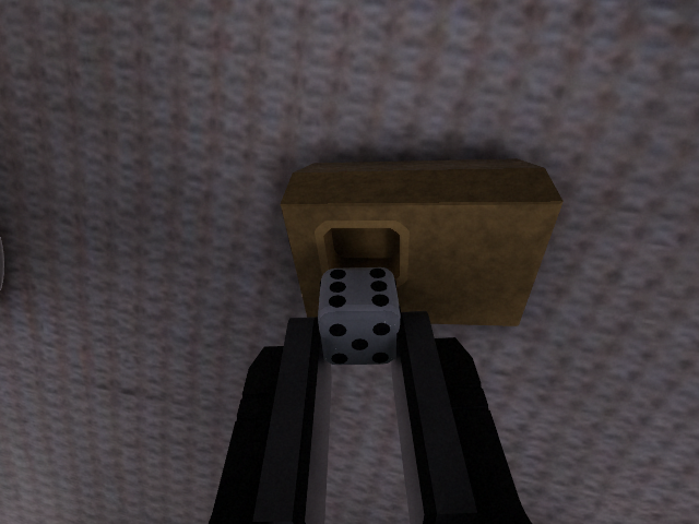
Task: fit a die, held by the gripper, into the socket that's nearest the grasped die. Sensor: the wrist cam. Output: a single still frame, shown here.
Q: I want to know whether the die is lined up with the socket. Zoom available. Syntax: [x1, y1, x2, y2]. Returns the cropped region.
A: [260, 200, 470, 410]
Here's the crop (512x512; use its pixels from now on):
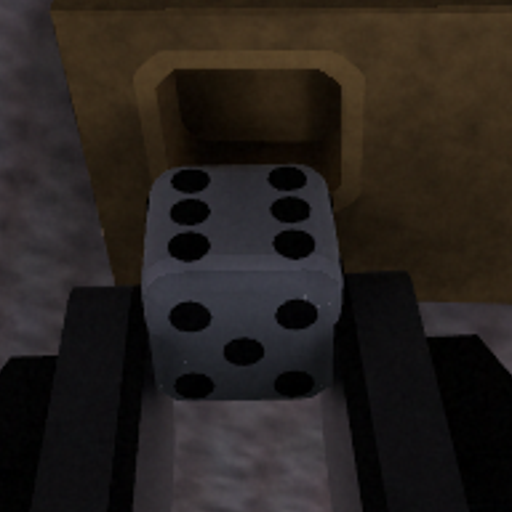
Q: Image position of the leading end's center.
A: (238, 220)
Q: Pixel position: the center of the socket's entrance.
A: (251, 138)
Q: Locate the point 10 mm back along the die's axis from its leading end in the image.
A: (241, 301)
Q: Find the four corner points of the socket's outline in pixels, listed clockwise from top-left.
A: (152, 68), (343, 67), (340, 202), (172, 199)
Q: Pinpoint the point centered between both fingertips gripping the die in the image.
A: (246, 413)
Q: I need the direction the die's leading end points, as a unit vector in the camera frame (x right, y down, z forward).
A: [-0.01, -0.60, 0.80]
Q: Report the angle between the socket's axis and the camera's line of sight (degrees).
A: 42°
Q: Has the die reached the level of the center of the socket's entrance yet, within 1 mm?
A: no
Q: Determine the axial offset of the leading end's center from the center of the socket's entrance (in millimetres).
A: 10.8 mm
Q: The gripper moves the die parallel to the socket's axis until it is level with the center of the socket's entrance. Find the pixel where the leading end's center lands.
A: (247, 138)
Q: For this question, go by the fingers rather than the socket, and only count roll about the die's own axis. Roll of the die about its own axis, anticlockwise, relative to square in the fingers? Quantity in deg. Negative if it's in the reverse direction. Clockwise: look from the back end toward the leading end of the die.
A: -2
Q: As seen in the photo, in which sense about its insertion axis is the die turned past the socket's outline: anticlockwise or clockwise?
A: clockwise
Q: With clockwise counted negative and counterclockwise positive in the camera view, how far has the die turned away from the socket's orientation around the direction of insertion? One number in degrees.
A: -3°
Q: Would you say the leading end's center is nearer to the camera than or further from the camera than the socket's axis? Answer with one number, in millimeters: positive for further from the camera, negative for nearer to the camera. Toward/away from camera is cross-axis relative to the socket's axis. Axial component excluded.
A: 0.1
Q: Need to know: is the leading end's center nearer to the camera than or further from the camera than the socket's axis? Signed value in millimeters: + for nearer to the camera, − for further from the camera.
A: -0.1
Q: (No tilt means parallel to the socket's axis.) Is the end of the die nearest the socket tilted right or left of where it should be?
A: left
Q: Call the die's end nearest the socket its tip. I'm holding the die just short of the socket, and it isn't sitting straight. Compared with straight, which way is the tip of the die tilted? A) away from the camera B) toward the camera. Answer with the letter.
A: A
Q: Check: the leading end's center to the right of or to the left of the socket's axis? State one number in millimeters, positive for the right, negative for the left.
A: -0.4
